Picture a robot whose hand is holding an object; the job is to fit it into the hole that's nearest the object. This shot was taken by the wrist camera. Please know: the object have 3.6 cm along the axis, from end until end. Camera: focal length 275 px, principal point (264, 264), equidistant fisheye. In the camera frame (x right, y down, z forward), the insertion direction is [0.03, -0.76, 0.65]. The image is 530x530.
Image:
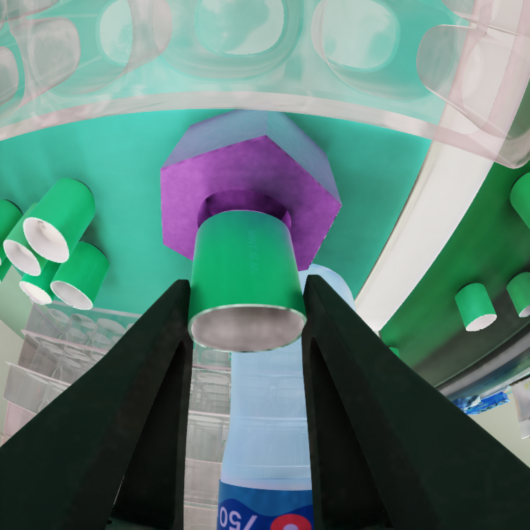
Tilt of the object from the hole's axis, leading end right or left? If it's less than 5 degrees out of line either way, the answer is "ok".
Left
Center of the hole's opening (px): (243, 226)
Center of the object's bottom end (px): (242, 235)
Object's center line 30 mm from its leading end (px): (246, 314)
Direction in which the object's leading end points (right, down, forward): [-0.08, -0.77, 0.63]
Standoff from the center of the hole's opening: 2.7 mm
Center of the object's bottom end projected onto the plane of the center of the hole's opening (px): (243, 229)
